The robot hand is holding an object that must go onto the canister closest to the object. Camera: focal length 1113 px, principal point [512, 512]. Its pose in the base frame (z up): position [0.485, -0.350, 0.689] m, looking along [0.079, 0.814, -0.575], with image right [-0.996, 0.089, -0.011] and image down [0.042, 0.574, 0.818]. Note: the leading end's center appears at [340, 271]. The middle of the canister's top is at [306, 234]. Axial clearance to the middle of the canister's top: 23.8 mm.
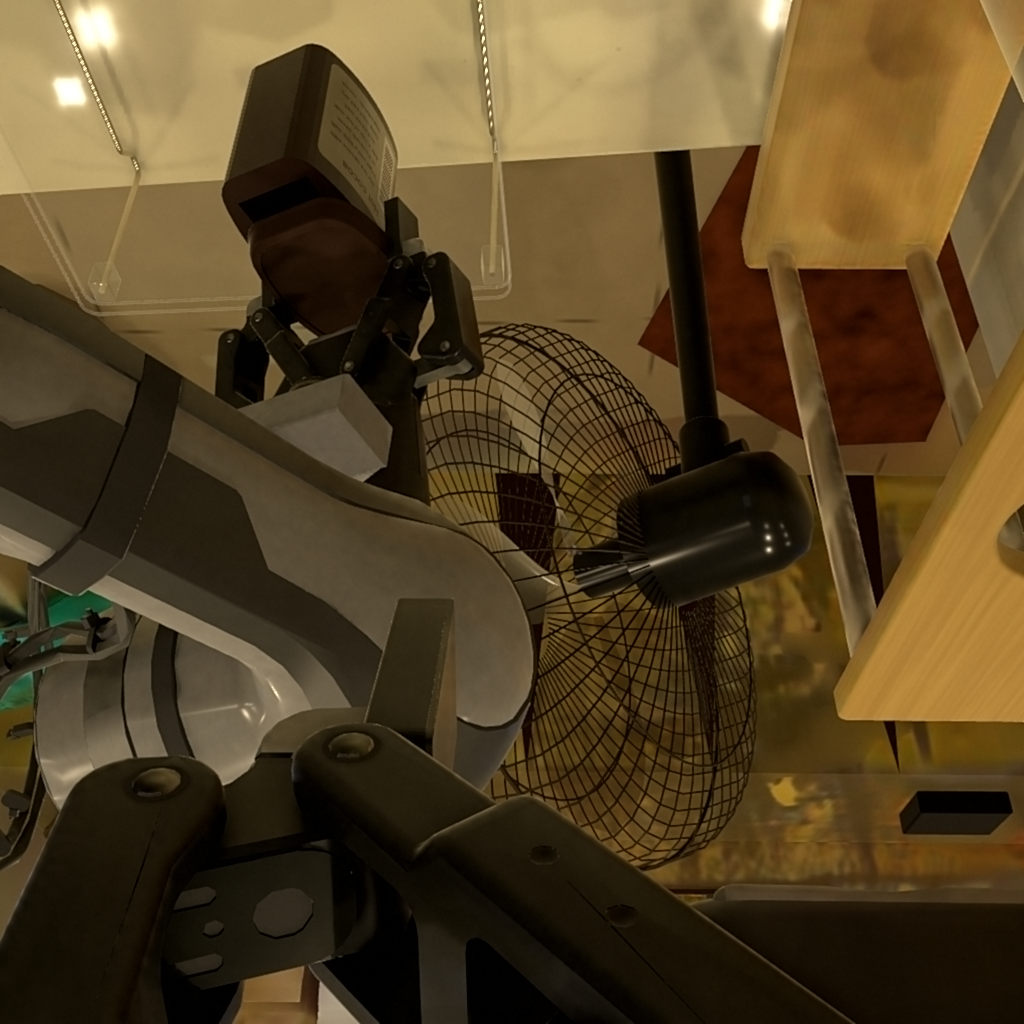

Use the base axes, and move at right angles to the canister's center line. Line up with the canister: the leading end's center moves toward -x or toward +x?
+x
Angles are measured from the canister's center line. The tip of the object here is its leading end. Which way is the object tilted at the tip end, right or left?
Left
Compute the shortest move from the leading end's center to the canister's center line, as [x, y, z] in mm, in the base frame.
[19.6, -5.3, 0.0]
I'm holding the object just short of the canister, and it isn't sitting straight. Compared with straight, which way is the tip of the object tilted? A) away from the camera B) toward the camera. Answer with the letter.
B
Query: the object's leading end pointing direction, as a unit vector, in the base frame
[0.05, -0.09, -0.99]
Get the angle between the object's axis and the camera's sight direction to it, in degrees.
48°
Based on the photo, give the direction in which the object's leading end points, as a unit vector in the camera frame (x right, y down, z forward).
[-0.05, -0.86, 0.50]
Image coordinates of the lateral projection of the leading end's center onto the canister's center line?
[301, 265]
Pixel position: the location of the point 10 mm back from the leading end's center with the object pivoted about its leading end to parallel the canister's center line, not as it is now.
[338, 284]
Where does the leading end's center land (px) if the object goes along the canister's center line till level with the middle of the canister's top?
[345, 239]
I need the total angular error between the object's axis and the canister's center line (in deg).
6°
